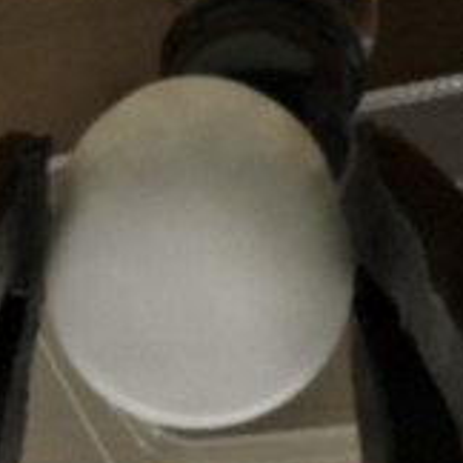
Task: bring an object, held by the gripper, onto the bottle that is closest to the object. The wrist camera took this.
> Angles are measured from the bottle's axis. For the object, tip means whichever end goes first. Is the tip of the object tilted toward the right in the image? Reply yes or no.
no
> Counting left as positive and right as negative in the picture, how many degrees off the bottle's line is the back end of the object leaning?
-6°
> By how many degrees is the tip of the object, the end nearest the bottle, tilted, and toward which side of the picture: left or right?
6° to the left
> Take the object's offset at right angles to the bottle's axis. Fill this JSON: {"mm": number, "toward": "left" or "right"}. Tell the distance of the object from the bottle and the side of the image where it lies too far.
{"mm": 6, "toward": "left"}
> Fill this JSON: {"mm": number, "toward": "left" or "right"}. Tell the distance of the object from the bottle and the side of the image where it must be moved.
{"mm": 6, "toward": "right"}
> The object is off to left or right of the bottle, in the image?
Left
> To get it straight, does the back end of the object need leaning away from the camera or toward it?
Away from the camera
